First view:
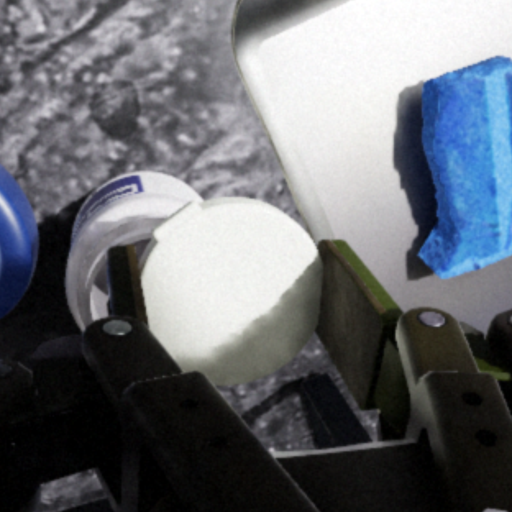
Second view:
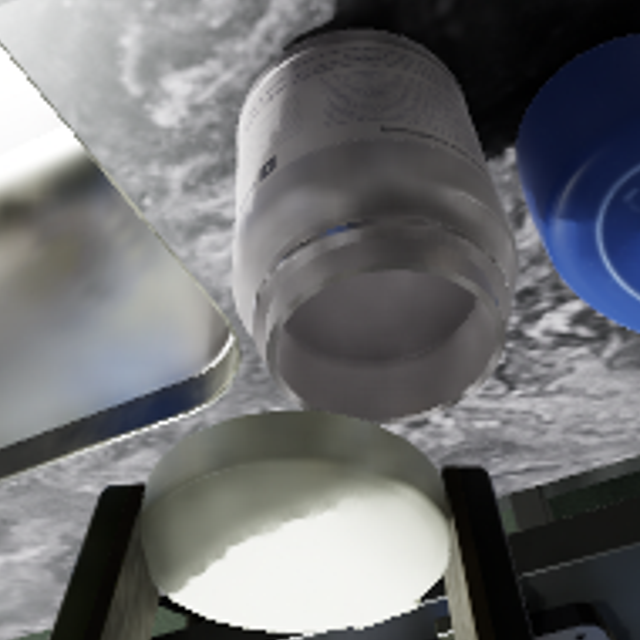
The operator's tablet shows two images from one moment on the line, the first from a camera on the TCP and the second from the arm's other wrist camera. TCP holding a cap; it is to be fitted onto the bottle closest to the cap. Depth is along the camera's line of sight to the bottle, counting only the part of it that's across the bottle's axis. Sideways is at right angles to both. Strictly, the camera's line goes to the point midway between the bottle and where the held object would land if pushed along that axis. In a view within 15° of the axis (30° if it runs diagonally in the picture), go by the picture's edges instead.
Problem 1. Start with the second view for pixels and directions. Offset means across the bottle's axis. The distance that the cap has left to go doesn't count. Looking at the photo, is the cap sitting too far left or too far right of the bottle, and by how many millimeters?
Too far left, 15 mm

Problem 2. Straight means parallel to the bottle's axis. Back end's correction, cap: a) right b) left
a

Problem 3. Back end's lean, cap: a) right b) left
b

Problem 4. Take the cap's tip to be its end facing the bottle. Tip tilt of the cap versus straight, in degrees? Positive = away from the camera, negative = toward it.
+2°

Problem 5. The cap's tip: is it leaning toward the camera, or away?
away

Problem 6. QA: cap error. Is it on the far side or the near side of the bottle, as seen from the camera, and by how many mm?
Far side, 9 mm

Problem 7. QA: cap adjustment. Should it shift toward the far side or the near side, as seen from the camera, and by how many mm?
Near side, 9 mm
